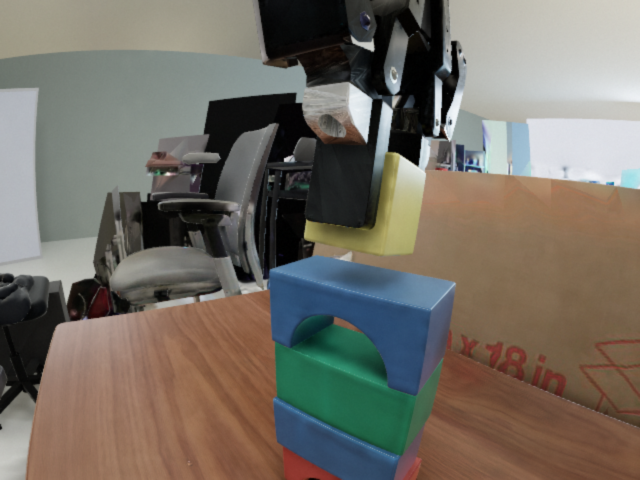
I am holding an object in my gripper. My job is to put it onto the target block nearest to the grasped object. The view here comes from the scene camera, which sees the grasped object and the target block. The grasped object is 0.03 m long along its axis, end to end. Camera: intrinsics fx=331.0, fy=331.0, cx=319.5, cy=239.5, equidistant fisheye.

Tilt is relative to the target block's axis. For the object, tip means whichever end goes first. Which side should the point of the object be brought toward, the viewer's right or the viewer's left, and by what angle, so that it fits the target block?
The viewer's right, 7°
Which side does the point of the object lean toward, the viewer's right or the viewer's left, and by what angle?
The viewer's left, 7°
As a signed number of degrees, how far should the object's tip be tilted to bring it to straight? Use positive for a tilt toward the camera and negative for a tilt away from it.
-7°
